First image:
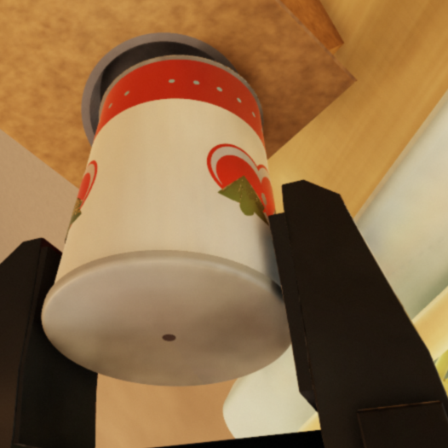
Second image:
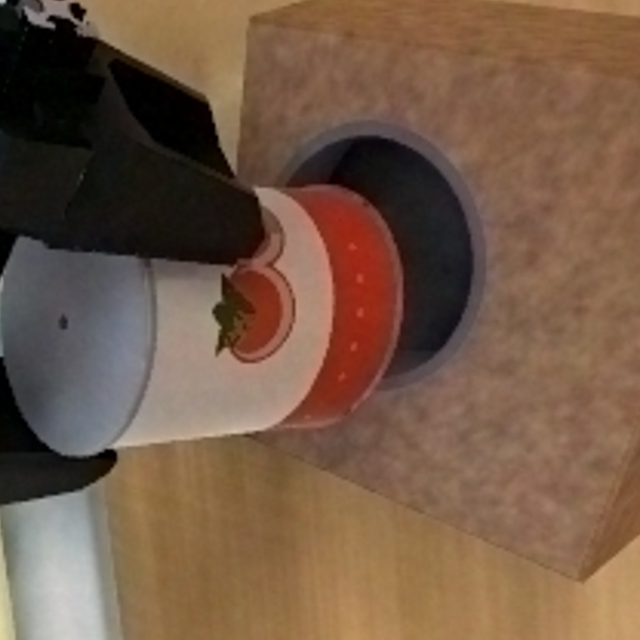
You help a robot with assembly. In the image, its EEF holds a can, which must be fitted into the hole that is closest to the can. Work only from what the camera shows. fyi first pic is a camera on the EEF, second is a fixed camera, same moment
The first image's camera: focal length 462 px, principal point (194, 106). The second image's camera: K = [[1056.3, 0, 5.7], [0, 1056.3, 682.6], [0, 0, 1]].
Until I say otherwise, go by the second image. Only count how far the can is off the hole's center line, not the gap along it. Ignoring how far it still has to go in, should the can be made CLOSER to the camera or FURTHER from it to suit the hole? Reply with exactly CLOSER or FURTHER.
CLOSER

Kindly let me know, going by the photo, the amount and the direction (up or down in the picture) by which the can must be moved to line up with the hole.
Up, 3.5 mm

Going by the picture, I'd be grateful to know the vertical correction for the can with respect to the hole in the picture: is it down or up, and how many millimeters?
Up, 3.5 mm

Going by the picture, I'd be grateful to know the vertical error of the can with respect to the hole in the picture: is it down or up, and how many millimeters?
Down, 3.5 mm

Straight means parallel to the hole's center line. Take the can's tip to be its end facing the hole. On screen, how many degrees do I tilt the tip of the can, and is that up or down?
17°, up

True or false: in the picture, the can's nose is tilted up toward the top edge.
False
